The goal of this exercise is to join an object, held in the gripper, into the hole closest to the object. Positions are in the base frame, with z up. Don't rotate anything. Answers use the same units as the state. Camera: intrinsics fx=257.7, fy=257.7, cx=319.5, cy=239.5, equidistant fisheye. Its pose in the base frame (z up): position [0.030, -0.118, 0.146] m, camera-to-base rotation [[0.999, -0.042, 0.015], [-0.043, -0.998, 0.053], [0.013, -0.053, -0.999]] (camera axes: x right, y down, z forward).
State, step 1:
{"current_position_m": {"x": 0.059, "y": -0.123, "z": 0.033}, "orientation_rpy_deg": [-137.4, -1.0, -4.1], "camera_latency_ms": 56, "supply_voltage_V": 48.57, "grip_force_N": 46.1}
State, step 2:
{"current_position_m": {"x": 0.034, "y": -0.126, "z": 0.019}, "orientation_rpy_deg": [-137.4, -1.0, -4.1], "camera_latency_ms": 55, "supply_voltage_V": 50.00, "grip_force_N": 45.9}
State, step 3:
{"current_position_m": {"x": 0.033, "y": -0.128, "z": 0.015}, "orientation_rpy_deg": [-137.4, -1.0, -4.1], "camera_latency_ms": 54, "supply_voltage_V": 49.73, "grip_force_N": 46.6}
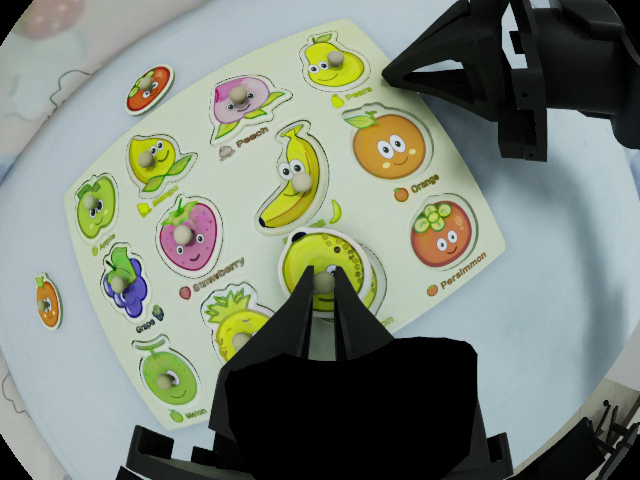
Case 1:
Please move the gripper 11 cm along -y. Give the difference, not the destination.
{"x": 0.000, "y": -0.110, "z": 0.000}
